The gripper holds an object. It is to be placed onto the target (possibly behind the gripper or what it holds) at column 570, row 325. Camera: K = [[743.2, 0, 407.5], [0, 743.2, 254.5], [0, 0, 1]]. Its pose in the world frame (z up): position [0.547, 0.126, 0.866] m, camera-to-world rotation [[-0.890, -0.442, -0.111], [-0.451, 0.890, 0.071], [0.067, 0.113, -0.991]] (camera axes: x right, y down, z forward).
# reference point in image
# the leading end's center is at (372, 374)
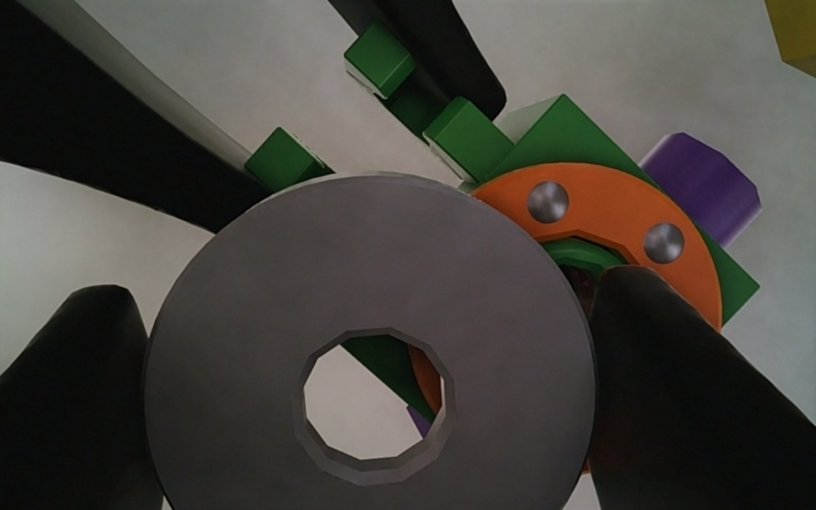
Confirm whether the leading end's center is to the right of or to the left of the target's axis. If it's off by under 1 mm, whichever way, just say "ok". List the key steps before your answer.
Leading end at (372, 374), target at (570, 325)
Gap along the axis ≈ 4.4 mm
Pushed straight on, it lands at (371, 364)
Its miss has a component of 199.0 px left
Scale that way ≈ 8.12 px/mm
Offset = 199.0 / 8.12 = 24.5 mm
Final answer: left
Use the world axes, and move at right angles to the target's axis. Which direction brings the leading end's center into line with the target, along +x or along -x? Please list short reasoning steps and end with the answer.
Move right ≈ 24.5 mm, along [-0.89, -0.45, 0.00]
Move toward the bottom of the picture ≈ -4.5 mm, along [-0.45, 0.89, 0.00]
x: 24.5 × -0.89 + -4.5 × -0.45 = -19.8 mm
Final answer: -x
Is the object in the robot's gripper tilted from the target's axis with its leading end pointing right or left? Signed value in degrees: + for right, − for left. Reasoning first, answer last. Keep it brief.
Leading end at (372, 374)
10 mm back along its center line: (374, 405)
If it were straight, that would be at (374, 401)
The difference has a component of 0.5 px right
At about 9.78 px/mm, that's 0.5 / 9.78 = 0.1 mm
Its tail end leans asin(0.1 / 10) = 1° that way, so its leading end points left
Final answer: -1
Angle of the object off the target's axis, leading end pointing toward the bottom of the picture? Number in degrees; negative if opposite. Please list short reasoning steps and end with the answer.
Leading end at (372, 374)
10 mm back along its center line: (374, 405)
If it were straight, that would be at (374, 401)
The difference has a component of 4.8 px toward the bottom of the picture
At about 9.48 px/mm, that's 4.8 / 9.48 = 0.5 mm
Its tail end leans asin(0.5 / 10) = 3° that way, so its leading end points toward the top of the picture
Final answer: -3
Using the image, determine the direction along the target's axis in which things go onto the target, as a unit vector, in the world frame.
[0.00, 0.00, -1.00]
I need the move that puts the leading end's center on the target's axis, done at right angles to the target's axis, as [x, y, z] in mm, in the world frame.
[-19.8, -15.1, 0.0]
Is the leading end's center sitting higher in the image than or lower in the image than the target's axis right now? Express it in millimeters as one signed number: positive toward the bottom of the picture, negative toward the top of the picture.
4.5
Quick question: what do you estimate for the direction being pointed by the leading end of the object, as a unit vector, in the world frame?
[0.03, -0.04, -1.00]
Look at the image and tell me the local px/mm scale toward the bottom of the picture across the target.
8.0
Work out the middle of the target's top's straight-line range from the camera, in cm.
9.4 cm
